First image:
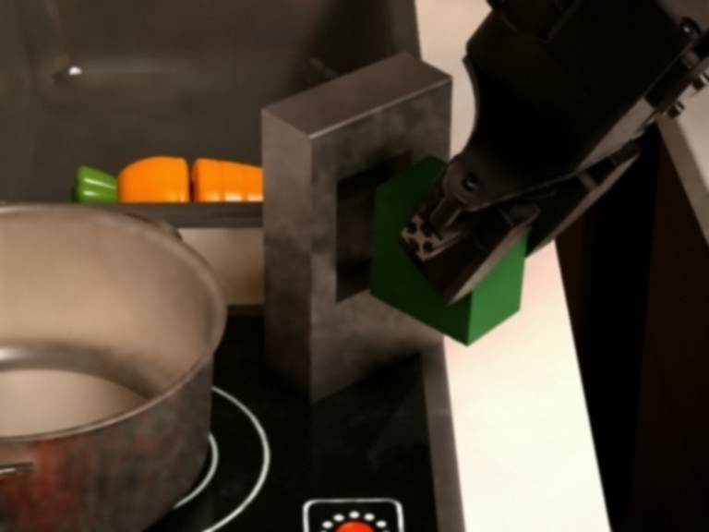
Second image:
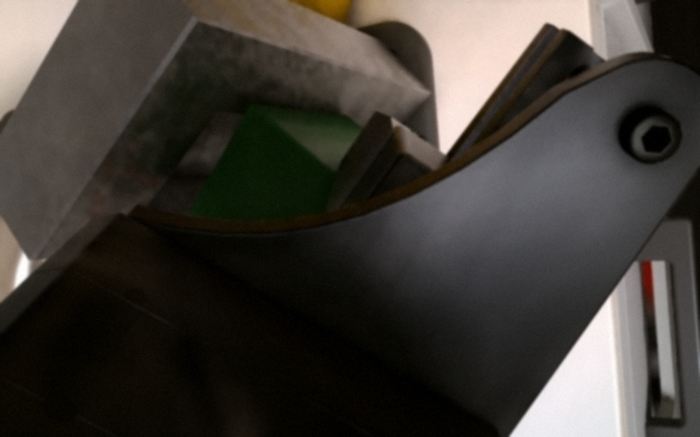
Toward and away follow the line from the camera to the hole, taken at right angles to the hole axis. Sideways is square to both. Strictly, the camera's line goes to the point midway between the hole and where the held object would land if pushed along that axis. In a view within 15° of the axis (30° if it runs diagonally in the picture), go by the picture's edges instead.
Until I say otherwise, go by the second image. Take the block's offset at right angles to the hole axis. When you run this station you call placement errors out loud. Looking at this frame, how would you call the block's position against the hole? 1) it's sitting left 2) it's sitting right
2

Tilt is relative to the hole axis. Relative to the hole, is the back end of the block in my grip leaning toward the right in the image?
Yes

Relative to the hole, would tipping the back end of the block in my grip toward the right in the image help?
No

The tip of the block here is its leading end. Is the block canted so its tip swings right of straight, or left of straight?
Left

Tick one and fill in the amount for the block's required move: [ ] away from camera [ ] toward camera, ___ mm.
Away from camera, 3.0 mm

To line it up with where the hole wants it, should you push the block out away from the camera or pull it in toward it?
Push out

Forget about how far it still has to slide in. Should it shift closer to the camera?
No
